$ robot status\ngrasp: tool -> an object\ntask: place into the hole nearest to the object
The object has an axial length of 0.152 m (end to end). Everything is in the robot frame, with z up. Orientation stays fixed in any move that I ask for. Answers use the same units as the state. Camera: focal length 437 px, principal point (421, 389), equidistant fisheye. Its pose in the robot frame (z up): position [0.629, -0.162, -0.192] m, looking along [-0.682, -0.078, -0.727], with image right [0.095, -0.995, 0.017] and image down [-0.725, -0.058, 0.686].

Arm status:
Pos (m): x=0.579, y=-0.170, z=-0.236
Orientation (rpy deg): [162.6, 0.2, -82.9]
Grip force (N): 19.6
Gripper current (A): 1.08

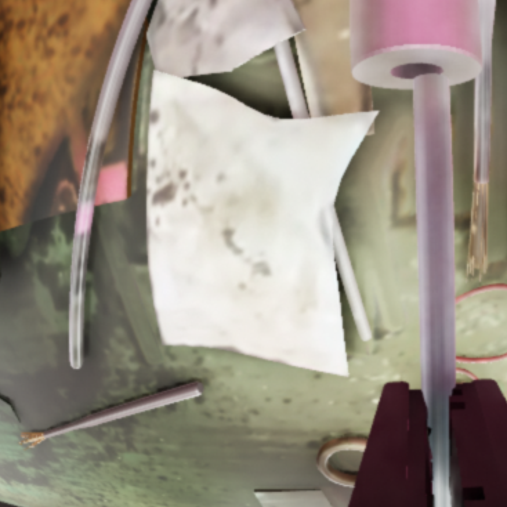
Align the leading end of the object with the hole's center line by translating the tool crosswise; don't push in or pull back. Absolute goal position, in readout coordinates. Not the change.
x=0.578, y=-0.168, z=-0.238

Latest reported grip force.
19.6 N

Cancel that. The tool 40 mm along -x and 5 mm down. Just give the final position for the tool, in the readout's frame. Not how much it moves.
x=0.539, y=-0.170, z=-0.241
